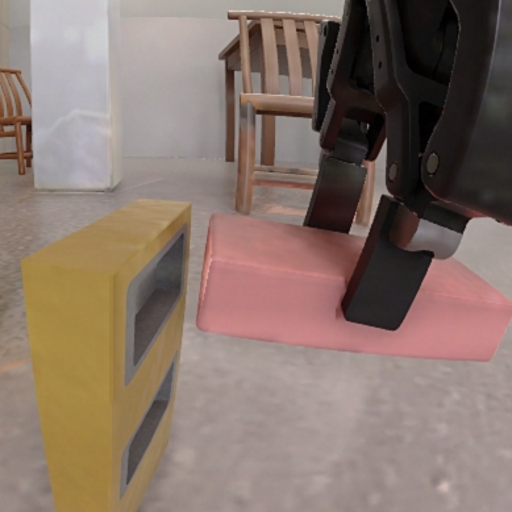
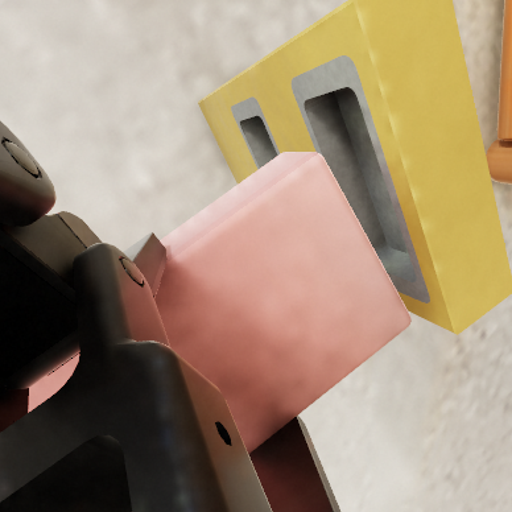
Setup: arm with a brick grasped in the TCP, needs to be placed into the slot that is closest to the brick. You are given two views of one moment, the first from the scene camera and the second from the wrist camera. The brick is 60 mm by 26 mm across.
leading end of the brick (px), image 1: (204, 261)
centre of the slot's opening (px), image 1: (163, 290)
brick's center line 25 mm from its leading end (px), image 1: (268, 271)
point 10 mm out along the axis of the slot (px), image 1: (189, 294)
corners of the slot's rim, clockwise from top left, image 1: (184, 231), (180, 292), (132, 370), (135, 287)
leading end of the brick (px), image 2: (352, 235)
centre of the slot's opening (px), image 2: (359, 192)
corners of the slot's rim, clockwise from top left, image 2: (301, 101), (353, 84), (418, 284), (364, 263)
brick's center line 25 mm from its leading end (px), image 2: (285, 286)
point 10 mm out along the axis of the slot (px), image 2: (335, 206)
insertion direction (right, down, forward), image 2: [0.83, -0.51, 0.23]
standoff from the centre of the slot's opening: 1.39 cm
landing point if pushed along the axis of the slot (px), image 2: (388, 213)
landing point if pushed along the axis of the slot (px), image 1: (169, 257)

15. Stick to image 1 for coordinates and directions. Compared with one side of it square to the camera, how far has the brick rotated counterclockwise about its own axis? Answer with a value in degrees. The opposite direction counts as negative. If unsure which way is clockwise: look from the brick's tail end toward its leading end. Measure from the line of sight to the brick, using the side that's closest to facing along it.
21.1

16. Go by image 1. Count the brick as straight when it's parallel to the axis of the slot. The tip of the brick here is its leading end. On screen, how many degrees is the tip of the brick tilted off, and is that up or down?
1.6°, up

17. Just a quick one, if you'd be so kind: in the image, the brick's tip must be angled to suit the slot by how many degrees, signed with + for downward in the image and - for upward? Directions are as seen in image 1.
+1.6°

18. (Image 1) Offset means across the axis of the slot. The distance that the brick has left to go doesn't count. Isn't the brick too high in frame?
Yes

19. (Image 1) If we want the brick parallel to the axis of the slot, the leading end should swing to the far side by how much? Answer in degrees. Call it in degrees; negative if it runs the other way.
9.1

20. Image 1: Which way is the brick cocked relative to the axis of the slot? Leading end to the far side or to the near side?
near side

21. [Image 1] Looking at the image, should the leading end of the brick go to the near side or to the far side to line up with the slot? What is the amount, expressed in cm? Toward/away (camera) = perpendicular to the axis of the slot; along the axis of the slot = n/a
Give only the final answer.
0.14 cm to the near side

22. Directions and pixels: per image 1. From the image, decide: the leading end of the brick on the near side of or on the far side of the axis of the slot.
far side

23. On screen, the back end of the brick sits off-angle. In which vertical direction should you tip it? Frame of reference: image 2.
Up
